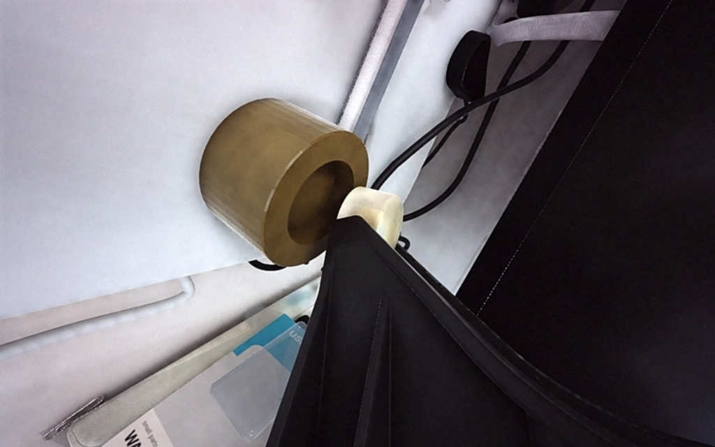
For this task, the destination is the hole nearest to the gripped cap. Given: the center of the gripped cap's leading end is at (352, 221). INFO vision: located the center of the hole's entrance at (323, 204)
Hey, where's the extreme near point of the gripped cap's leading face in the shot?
(338, 212)

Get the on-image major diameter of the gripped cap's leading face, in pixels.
72 px

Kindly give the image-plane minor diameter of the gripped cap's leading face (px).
31 px

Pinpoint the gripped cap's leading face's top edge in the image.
(364, 188)

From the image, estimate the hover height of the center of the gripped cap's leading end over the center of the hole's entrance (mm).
5.4 mm

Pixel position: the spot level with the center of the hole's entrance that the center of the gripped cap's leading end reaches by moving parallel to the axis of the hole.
(343, 215)

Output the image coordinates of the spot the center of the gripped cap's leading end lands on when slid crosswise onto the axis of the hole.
(334, 211)

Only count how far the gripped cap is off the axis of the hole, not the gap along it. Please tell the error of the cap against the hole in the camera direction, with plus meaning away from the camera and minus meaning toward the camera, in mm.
+18.0 mm

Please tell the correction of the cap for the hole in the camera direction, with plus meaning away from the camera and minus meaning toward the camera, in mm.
-18.0 mm

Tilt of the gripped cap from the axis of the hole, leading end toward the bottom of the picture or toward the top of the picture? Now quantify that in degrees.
Down, 14.4°

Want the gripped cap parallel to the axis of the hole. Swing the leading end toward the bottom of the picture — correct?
No
